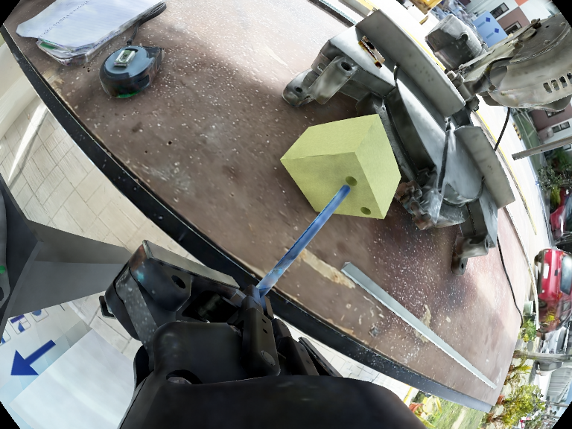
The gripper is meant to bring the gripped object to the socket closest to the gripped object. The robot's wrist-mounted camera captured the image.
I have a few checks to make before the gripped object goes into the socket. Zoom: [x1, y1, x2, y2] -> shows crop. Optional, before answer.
[300, 140, 400, 240]
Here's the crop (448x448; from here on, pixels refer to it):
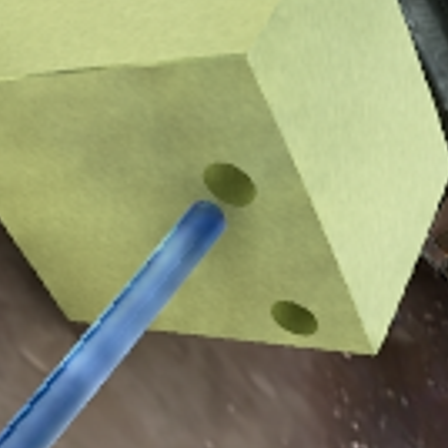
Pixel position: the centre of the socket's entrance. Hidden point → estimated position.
[229, 184]
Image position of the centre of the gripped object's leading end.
[212, 212]
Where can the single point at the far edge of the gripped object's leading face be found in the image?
[206, 222]
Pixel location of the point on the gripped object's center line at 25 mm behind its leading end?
[140, 301]
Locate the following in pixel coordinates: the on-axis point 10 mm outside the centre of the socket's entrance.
[208, 221]
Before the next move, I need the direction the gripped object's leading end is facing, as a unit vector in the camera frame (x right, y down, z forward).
[0.64, -0.70, 0.32]
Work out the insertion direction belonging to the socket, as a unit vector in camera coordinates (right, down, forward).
[0.54, -0.75, 0.38]
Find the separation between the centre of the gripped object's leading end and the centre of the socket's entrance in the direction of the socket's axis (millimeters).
3
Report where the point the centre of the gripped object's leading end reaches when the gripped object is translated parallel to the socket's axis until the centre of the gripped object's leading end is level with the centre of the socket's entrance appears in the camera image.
[218, 200]
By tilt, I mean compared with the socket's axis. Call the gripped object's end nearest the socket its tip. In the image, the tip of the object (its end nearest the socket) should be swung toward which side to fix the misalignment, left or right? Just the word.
left
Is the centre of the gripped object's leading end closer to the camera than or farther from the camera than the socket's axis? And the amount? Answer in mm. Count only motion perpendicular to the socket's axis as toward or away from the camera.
6 mm farther
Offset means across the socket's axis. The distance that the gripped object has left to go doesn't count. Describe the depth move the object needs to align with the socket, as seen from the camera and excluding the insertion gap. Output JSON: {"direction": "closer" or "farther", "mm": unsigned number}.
{"direction": "closer", "mm": 6}
